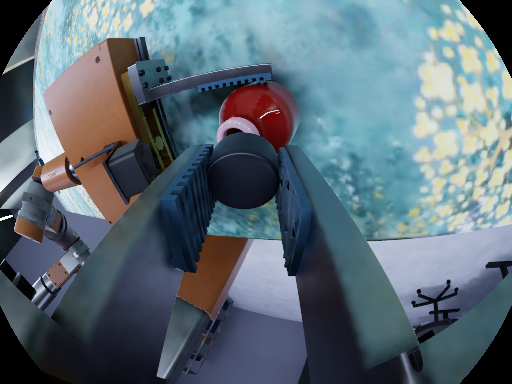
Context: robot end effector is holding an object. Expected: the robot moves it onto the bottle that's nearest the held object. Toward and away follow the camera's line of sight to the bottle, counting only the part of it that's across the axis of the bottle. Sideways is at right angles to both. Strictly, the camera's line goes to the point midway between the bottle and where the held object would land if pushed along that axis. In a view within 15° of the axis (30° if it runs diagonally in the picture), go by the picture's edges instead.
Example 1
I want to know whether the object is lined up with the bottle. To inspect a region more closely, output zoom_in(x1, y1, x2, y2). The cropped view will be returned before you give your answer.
zoom_in(200, 100, 370, 270)
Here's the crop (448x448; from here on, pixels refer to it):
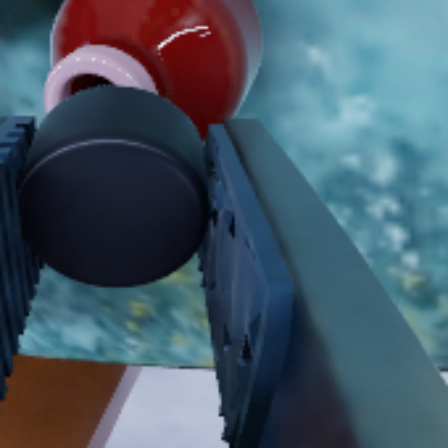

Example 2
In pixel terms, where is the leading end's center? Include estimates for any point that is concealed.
(117,164)

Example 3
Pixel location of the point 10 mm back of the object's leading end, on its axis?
(113,205)

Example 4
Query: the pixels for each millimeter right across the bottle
5.5

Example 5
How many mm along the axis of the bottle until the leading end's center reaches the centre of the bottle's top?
15 mm

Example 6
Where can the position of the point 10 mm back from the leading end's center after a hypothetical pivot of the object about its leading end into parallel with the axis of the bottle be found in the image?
(87,201)

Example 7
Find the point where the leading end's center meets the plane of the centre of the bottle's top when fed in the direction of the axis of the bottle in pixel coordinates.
(153,119)

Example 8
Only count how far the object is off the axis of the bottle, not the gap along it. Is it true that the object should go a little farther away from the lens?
Yes

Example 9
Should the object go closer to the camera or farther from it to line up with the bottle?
Farther
